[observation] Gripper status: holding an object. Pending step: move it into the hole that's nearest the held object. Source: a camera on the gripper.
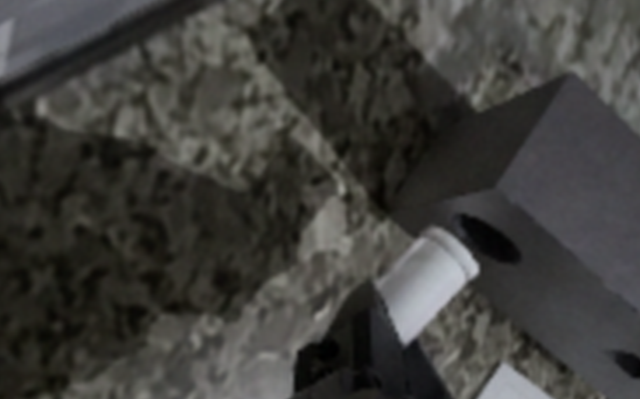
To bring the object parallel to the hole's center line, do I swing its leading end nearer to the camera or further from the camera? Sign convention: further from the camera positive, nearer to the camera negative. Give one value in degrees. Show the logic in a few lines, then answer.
If it were straight, the object would be seen about 72° from end-on
It's seen about 75° from end-on
Its tail end leans 75 - 72 = 3° further from the camera, so its leading end points nearer to the camera
Final answer: 3
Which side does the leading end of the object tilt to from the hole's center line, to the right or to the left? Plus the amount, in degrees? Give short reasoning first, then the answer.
Leading end at [453, 248]
20 mm back along its center line: [402, 301]
If it were straight, that would be at [413, 308]
The difference has a component of 12.9 px to the left
At about 3.81 px/mm, that's 12.9 / 3.81 = 3.4 mm
Its tail end leans asin(3.4 / 20) = 10° that way, so its leading end points to the right
Final answer: right, 10°
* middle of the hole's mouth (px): [484, 239]
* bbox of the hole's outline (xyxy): [449, 212, 521, 264]
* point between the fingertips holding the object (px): [380, 305]
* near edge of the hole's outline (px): [493, 226]
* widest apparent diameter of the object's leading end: 68 px
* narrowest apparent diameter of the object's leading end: 17 px
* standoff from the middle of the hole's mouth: 7.8 mm
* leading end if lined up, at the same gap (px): [470, 261]
